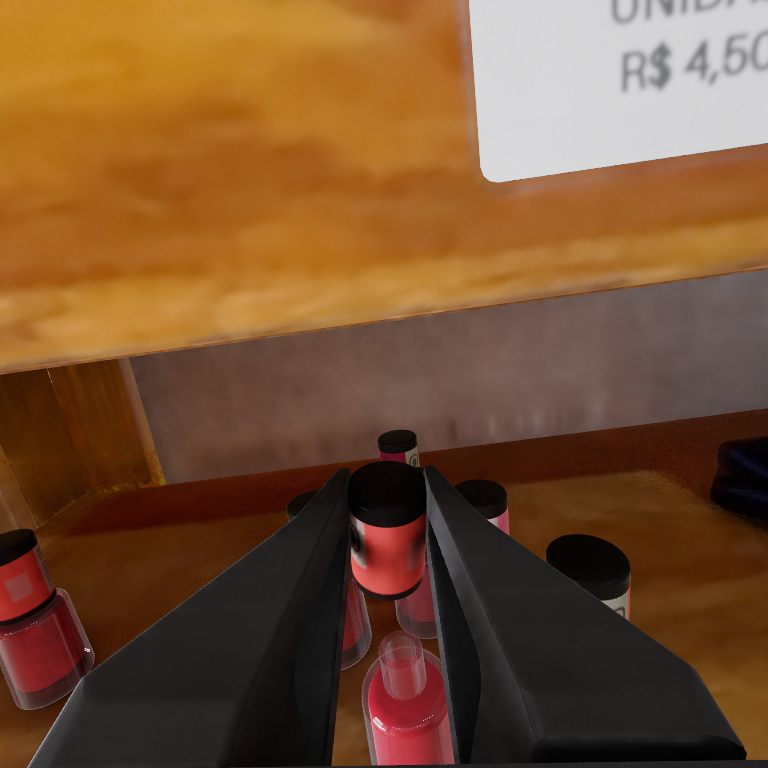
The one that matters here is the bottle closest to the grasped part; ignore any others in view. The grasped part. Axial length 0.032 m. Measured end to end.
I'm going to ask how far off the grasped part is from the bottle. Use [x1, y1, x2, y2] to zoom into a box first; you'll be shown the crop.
[170, 420, 510, 760]
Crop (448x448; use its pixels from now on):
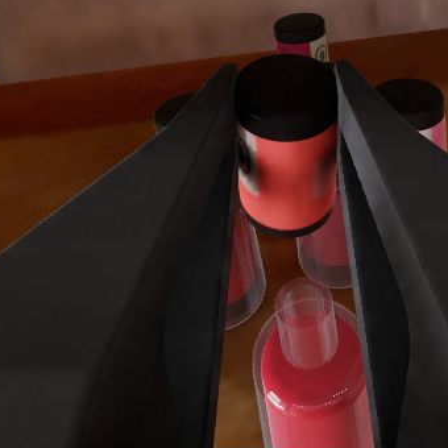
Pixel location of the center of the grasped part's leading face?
(287, 195)
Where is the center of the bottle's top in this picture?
(303, 301)
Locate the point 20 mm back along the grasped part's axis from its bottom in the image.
(286, 127)
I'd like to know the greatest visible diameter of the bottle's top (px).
59
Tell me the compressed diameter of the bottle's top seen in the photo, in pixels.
51
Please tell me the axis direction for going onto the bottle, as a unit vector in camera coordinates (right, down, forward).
[0.13, 0.96, 0.25]
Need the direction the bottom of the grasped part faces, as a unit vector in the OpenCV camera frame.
[0.01, 0.91, 0.41]
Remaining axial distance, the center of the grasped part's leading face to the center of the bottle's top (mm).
22 mm
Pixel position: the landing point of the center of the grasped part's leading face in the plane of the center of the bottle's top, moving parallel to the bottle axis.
(299, 273)
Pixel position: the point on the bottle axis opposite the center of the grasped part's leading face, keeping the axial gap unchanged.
(290, 219)
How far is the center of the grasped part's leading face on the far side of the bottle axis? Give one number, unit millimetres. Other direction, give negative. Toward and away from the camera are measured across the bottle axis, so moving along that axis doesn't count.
8
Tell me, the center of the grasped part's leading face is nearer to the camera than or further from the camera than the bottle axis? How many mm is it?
8 mm further
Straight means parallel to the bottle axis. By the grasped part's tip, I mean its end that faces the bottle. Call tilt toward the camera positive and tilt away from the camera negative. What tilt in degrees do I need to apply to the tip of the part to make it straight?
+10°
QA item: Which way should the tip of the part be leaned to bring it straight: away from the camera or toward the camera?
The tip should be leaned 10° toward the camera.
